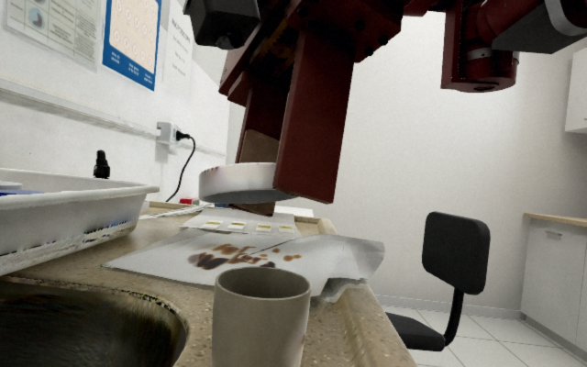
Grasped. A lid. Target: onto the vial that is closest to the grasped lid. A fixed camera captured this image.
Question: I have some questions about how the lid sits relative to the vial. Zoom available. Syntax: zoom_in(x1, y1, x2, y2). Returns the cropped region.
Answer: zoom_in(90, 137, 320, 367)
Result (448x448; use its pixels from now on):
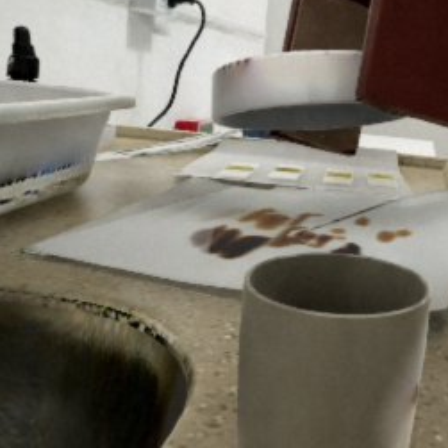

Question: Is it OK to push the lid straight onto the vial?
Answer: Not yet. Swing the lid's back end 8° right and 12° toward the camera, pivoting on its bottom. Shift the lid 7.9 mm right and 2.5 mm toward the camera. Then push it straight on.
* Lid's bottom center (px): [316, 118]
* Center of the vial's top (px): [339, 279]
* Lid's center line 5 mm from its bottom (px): [315, 95]
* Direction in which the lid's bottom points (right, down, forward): [0.06, 0.98, -0.17]
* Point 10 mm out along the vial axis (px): [343, 232]
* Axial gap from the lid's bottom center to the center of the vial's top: 33.0 mm
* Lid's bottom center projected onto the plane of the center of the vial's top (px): [302, 272]
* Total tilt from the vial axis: 14°
